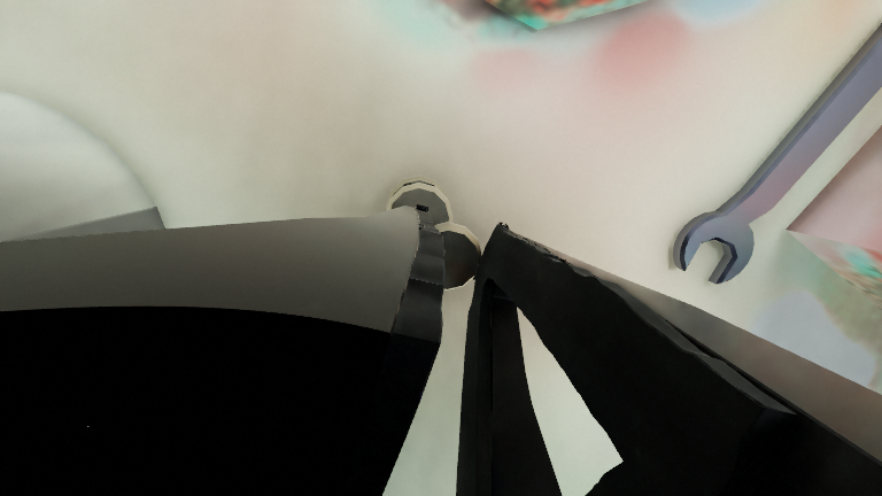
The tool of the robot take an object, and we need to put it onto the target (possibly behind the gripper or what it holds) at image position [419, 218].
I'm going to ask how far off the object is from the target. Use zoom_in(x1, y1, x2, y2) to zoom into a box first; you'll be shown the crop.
zoom_in(340, 110, 580, 350)
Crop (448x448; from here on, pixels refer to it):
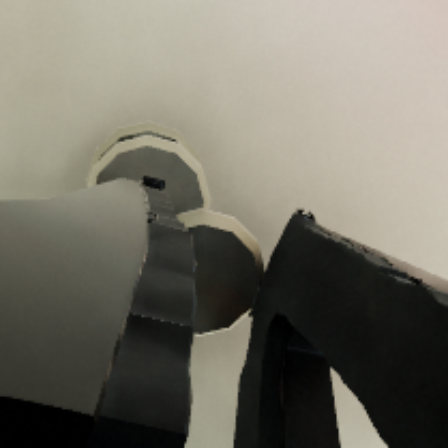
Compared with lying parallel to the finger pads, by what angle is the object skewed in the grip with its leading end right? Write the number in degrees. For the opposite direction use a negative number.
-0.1
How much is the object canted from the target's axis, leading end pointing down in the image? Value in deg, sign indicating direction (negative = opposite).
-4.3
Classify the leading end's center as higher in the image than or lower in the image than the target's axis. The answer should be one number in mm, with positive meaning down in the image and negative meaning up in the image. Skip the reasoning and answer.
+8.2
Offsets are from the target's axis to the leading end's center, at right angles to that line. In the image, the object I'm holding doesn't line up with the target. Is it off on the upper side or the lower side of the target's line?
lower
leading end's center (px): (199, 268)
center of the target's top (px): (147, 201)
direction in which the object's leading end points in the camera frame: [-0.04, -0.33, 0.94]
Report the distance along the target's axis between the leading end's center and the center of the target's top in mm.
Unclear when looking along the axis: probably 0 to 11 mm. A look from the side would settle it.
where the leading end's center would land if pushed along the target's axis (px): (198, 263)
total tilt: 4.3°
